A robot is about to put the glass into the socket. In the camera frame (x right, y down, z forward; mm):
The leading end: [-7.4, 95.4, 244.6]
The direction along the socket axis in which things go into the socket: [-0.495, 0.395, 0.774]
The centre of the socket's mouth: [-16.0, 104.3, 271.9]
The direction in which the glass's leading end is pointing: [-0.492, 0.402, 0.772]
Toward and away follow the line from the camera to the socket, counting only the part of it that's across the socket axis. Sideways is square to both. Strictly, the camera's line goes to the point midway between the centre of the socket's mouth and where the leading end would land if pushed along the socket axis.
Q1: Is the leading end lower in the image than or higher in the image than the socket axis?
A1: Lower

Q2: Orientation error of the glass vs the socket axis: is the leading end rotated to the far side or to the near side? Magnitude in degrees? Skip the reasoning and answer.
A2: Far side, 0.1°

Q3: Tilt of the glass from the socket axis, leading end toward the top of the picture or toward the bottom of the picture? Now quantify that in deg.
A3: Down, 0.4°

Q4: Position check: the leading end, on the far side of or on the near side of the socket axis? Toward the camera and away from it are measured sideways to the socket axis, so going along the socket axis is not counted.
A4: Near side
